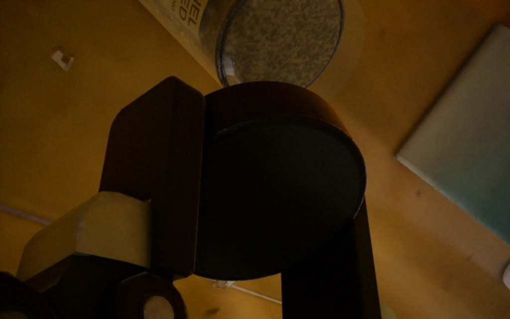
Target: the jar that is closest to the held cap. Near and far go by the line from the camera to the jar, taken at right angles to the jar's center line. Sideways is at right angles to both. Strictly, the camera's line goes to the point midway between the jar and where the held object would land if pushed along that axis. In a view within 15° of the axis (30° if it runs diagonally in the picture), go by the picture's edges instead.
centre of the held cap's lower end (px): [248, 170]
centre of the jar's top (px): [307, 59]
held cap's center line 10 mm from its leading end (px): [260, 201]
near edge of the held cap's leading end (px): [179, 111]
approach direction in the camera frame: [-0.52, -0.57, 0.63]
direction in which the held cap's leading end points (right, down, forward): [-0.26, -0.62, 0.74]
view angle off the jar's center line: 48°
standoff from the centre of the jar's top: 26.7 mm
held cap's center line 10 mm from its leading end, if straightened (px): [273, 198]
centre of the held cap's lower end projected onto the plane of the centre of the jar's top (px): [193, 106]
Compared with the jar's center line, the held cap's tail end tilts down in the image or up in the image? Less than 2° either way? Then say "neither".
down
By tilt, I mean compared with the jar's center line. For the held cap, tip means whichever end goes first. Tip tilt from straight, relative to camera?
12° away from the camera.
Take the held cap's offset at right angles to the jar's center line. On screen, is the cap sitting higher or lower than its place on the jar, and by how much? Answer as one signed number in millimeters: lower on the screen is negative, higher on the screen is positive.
-28.7 mm
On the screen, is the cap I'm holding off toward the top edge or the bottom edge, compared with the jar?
bottom
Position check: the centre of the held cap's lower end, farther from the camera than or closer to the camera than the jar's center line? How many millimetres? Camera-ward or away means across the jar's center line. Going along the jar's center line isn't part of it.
18.9 mm closer
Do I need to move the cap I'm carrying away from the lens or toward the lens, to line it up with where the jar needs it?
I need to move it away from the lens.
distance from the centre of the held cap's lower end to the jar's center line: 34.4 mm
